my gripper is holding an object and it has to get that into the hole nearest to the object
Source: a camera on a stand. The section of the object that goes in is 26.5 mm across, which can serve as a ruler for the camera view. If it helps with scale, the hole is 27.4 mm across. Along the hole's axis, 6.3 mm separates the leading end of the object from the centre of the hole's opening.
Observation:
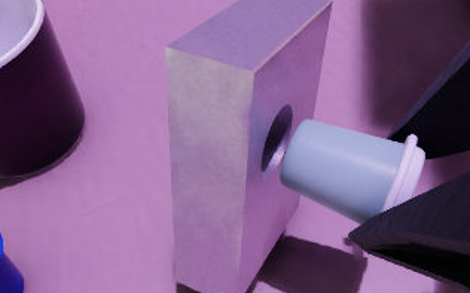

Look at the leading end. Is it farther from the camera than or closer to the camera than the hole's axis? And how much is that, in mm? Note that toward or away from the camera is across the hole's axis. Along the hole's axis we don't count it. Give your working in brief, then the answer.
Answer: Leading end at (291, 151), hole at (277, 141)
Gap along the axis ≈ 6.3 mm
Pushed straight in, it lands at (275, 145)
Its miss has a component of 0.6 px closer to the camera
Scale that way ≈ 0.78 px/mm
Offset = 0.6 / 0.78 = 0.8 mm
Answer: 0.8 mm closer

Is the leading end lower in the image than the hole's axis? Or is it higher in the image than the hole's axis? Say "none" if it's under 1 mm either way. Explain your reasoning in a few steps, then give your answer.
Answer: Leading end at (291, 151), hole at (277, 141)
Gap along the axis ≈ 6.3 mm
Pushed straight in, it lands at (275, 145)
Its miss has a component of 4.4 px down in the image
Scale that way ≈ 2.83 px/mm
Offset = 4.4 / 2.83 = 1.6 mm
Answer: Lower

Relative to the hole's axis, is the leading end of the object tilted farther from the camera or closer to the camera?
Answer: Closer

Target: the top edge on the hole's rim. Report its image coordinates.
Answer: (289, 104)

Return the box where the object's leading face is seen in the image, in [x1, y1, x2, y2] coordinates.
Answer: [278, 118, 305, 183]

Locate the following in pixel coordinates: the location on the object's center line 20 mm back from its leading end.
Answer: (346, 171)

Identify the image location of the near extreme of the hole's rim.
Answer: (266, 138)

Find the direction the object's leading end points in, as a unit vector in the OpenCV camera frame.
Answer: [-0.91, -0.35, 0.23]

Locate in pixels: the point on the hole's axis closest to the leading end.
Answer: (293, 147)

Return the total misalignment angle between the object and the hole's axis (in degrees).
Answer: 5
